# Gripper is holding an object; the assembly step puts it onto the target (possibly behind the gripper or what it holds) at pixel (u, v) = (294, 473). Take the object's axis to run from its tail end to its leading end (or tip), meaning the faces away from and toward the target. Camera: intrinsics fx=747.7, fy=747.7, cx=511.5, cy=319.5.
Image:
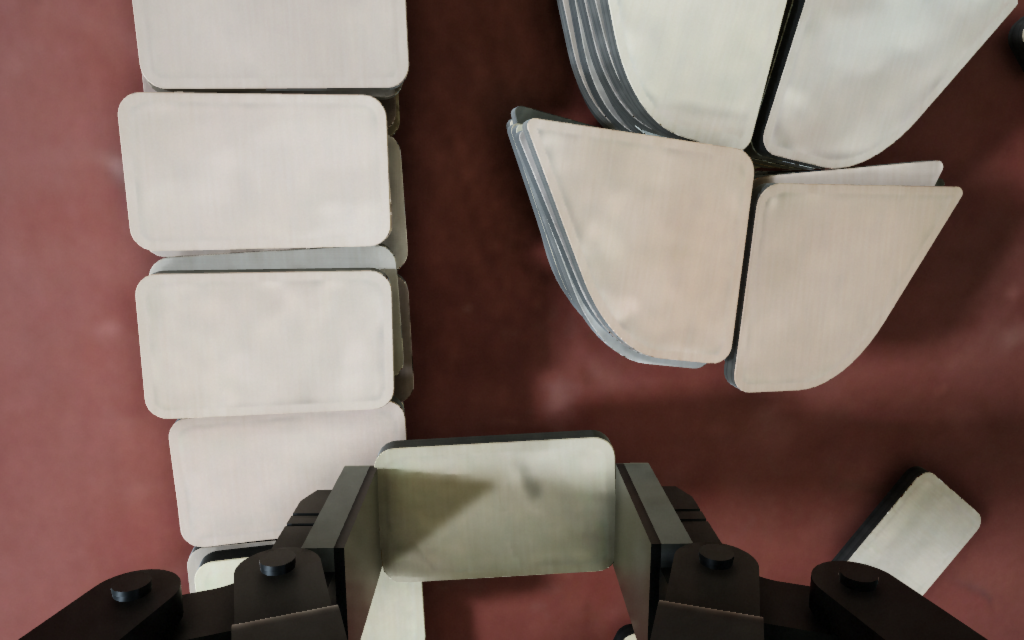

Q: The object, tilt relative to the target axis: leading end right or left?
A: right
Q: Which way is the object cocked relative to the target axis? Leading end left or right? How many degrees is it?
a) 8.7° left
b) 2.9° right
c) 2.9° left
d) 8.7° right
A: d
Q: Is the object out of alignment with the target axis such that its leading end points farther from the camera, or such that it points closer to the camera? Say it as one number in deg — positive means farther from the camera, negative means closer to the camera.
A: 1.5
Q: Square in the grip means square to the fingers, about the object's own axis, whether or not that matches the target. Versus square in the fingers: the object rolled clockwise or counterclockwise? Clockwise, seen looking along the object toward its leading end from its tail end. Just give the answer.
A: counterclockwise
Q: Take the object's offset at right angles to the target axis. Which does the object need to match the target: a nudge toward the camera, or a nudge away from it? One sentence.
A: It needs a nudge toward the camera.
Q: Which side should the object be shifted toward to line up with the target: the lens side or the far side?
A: the lens side
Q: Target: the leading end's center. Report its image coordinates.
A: [497, 501]
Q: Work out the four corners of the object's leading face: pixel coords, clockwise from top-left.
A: [375, 441], [611, 428], [614, 558], [386, 572]
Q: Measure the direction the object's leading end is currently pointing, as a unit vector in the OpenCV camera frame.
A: [-0.03, -0.17, 0.98]
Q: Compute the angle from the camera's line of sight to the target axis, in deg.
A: 22.9°
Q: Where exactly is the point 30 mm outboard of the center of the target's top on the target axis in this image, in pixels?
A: [277, 541]
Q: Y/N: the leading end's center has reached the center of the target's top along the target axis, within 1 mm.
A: no
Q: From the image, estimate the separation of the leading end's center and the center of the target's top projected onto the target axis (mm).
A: 12.2 mm
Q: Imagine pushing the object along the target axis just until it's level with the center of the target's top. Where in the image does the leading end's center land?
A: [488, 477]
